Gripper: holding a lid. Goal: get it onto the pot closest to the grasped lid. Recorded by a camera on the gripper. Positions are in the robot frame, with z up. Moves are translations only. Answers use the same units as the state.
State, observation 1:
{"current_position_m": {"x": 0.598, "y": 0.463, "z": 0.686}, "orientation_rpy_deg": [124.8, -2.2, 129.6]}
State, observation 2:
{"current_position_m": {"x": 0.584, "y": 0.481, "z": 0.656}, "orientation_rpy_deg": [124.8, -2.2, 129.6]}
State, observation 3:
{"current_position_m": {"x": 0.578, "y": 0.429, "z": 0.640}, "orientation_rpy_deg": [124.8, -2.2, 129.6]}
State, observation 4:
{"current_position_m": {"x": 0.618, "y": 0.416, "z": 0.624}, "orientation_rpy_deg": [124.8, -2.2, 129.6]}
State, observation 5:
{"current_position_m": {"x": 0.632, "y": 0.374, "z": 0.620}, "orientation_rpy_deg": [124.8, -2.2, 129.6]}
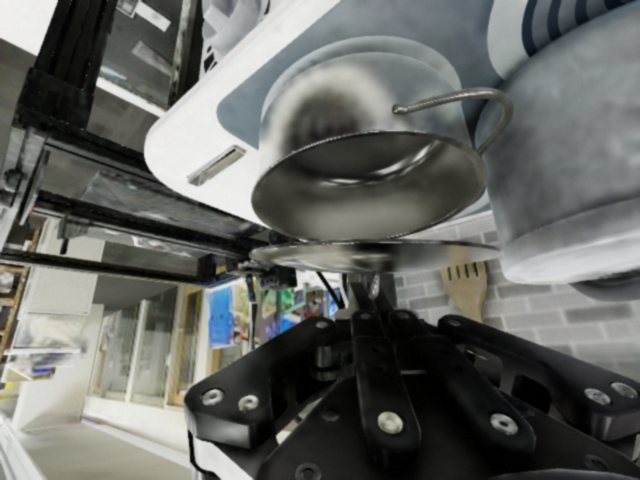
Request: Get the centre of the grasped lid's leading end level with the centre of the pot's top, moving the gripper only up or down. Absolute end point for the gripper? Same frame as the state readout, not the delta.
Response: {"x": 0.632, "y": 0.374, "z": 0.592}
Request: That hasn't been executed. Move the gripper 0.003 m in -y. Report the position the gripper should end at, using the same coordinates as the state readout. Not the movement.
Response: {"x": 0.632, "y": 0.371, "z": 0.620}
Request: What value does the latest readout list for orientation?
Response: [124.8, -2.2, 129.6]
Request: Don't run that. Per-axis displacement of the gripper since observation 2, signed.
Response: {"x": 0.048, "y": -0.107, "z": -0.036}
